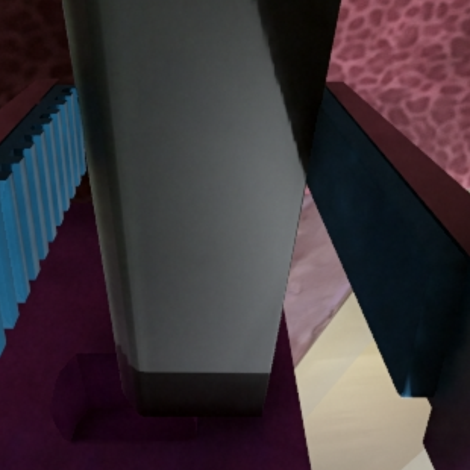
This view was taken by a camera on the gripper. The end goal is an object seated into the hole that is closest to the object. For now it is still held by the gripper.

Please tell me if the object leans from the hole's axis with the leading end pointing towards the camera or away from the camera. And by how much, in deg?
0 degrees
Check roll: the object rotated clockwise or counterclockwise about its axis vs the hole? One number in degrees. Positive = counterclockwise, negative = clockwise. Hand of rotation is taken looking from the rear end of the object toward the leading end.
-1
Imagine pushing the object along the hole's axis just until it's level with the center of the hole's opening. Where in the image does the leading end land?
(191, 376)
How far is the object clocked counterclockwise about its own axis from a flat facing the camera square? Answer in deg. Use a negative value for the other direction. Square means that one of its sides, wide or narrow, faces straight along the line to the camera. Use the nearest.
0
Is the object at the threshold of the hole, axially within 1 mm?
yes
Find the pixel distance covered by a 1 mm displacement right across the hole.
3.5
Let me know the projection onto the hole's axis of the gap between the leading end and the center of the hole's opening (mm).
0 mm
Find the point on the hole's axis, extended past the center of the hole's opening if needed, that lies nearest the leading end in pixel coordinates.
(125, 393)
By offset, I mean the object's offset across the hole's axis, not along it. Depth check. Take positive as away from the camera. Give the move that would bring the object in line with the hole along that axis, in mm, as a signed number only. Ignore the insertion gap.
-2
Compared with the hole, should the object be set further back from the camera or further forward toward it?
Further forward
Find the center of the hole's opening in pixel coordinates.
(125, 394)
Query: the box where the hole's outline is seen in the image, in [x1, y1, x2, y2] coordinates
[50, 352, 197, 441]
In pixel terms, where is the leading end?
(191, 376)
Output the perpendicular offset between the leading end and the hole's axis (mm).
19 mm
